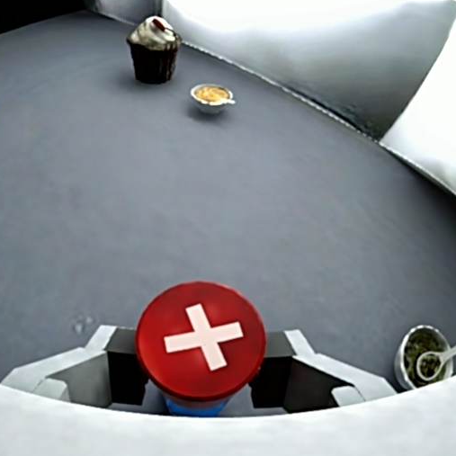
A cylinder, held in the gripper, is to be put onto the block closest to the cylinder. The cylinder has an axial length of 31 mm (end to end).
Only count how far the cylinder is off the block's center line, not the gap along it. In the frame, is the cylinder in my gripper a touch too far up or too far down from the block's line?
up
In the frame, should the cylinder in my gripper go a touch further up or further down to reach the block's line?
down
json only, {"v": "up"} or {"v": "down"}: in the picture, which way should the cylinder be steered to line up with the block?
{"v": "down"}
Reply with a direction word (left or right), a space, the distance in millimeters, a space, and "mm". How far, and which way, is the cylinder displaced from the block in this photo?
left 2.2 mm
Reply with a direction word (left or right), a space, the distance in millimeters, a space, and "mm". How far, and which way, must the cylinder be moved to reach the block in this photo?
right 2.2 mm
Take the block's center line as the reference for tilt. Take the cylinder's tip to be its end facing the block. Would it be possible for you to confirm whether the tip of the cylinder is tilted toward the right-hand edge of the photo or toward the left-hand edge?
It is tilted toward the right-hand edge.
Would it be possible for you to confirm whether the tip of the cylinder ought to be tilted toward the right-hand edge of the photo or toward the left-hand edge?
It ought to be tilted toward the left-hand edge.
